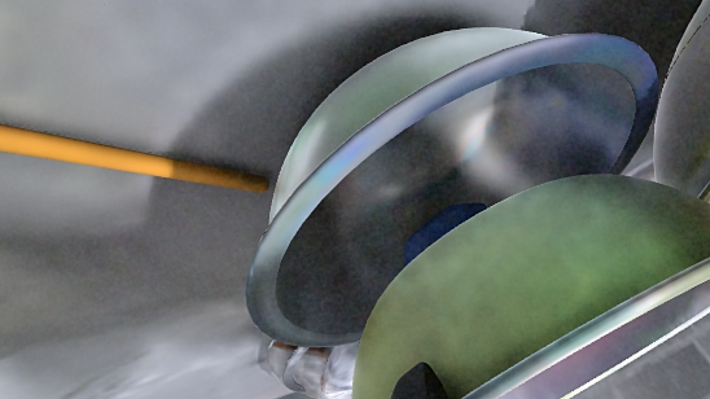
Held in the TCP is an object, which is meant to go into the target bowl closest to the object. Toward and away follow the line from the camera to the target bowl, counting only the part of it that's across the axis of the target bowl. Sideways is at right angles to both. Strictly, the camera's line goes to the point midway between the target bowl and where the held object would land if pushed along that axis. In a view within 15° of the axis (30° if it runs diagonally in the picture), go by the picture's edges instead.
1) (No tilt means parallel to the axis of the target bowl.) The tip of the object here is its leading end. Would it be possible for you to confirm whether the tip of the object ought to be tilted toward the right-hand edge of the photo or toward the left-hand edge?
It ought to be tilted toward the left-hand edge.

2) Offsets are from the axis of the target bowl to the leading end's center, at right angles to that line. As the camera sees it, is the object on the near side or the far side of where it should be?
the far side

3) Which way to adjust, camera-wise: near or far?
Near.
